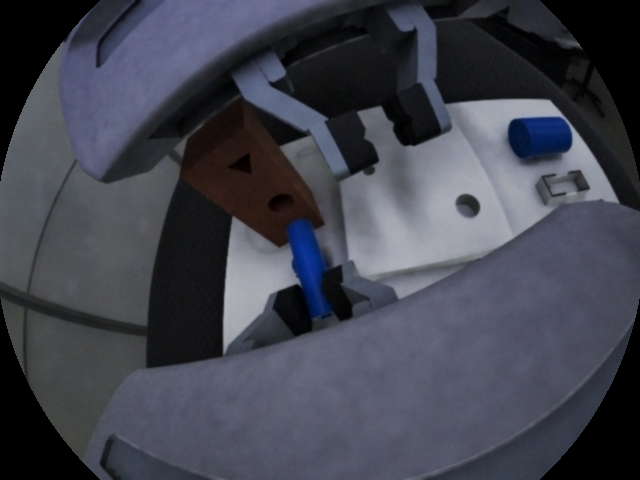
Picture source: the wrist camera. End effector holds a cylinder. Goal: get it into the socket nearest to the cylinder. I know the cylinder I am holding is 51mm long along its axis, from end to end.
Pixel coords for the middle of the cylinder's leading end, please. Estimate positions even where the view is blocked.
[298, 226]

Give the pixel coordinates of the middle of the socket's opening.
[281, 203]

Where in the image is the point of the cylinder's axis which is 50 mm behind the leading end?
[326, 315]

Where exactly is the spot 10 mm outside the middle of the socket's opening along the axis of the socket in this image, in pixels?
[285, 216]

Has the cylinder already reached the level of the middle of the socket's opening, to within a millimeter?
No

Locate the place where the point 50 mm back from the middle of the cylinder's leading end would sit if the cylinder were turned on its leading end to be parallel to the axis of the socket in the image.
[328, 314]

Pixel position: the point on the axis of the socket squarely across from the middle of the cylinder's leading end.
[288, 229]

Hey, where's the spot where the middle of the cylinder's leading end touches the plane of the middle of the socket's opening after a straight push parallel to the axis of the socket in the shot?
[290, 200]

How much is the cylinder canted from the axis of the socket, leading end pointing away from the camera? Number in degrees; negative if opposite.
-1.2

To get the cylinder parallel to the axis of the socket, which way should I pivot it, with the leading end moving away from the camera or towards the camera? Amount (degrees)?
Away, 1.2 degrees

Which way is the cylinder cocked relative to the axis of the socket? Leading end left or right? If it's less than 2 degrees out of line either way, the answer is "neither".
neither
